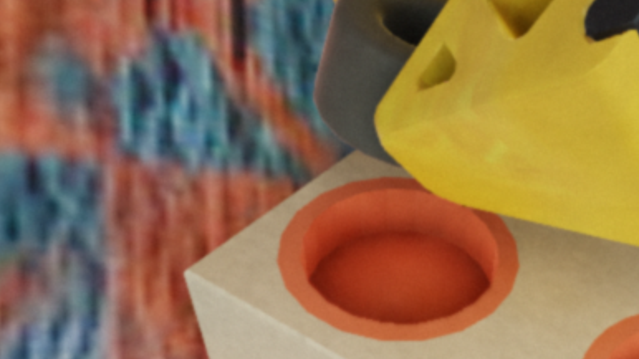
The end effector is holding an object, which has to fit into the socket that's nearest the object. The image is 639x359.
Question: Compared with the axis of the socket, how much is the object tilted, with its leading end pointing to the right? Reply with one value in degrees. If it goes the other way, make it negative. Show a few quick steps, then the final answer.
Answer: Leading end at [408, 118]
10 mm back along its center line: [423, 52]
If it were straight, that would be at [409, 51]
The difference has a component of 14.0 px to the right
At about 7.91 px/mm, that's 14.0 / 7.91 = 1.8 mm
Its back end leans asin(1.8 / 10) = 10° that way, so its leading end points to the left
Answer: -10
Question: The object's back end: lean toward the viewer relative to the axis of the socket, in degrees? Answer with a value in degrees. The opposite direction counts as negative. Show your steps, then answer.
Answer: If it were straight, the object would be seen about 56° from end-on
It's seen about 58° from end-on
Its back end leans 58 - 56 = 2° away from the viewer, so its leading end points toward the viewer
Answer: -2
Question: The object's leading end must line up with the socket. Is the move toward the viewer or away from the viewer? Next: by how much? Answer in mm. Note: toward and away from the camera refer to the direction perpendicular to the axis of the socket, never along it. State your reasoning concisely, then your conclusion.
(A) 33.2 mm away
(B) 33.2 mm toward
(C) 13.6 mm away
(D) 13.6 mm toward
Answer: Leading end at [408, 118], socket at [402, 250]
Gap along the axis ≈ 12.3 mm
Pushed straight in, it lands at [406, 188]
Its miss has a component of 62.1 px away from the viewer
Scale that way ≈ 4.56 px/mm
Offset = 62.1 / 4.56 = 13.6 mm
Answer: D
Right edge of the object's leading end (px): [496, 138]
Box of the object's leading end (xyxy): [312, 67, 496, 176]
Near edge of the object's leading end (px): [407, 174]
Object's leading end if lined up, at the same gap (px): [403, 179]
